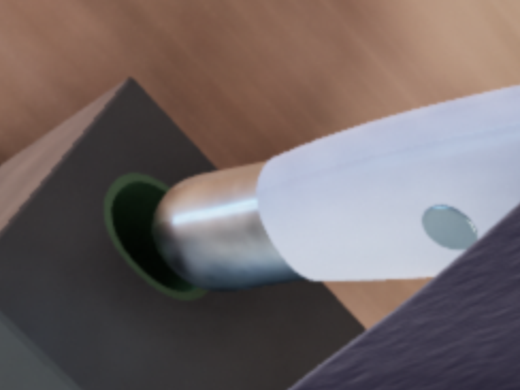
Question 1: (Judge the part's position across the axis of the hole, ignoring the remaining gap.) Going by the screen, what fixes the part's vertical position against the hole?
Bring it higher
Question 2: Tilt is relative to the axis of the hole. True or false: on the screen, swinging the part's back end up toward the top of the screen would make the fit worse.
False
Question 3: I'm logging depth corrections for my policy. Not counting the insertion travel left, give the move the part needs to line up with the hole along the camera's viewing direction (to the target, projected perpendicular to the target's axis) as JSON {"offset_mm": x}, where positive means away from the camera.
{"offset_mm": 6}
